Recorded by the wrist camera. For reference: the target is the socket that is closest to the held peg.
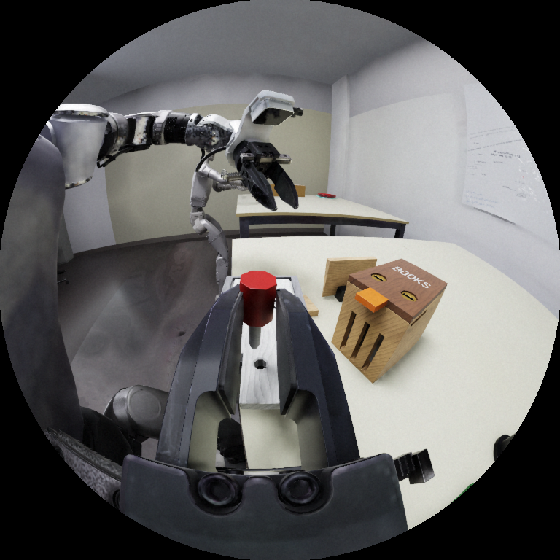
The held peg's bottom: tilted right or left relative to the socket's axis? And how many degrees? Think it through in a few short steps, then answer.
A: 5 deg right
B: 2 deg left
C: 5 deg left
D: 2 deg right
Bottom at x=254, y=347
30 mm back along its center line: x=256, y=304
If it were straight, that would be at x=250, y=303
The difference has a component of 5.8 px right
At about 2.23 px/mm, that's 5.8 / 2.23 = 2.6 mm
Its top leans asin(2.6 / 30) = 5° that way, so its bottom points left
Answer: C
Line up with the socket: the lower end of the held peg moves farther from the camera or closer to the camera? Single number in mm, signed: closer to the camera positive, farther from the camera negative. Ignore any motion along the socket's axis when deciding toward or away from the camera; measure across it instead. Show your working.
Bottom at x=254, y=347, socket at x=260, y=363
Gap along the axis ≈ 15.7 mm
Pushed straight in, it lands at x=255, y=363
Its miss has a component of 0.1 px closer to the camera
Scale that way ≈ 1.32 px/mm
Offset = 0.1 / 1.32 = 0.1 mm
Answer: -0.1
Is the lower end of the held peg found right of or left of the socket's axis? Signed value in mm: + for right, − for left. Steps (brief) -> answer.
Bottom at x=254, y=347, socket at x=260, y=363
Gap along the axis ≈ 15.7 mm
Pushed straight in, it lands at x=255, y=363
Its miss has a component of 4.5 px left
Scale that way ≈ 1.66 px/mm
Offset = 4.5 / 1.66 = 2.7 mm
Answer: -2.7
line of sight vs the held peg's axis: 40 deg
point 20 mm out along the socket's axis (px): x=258, y=341
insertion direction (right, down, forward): [-0.03, 0.87, 0.50]
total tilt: 5 deg
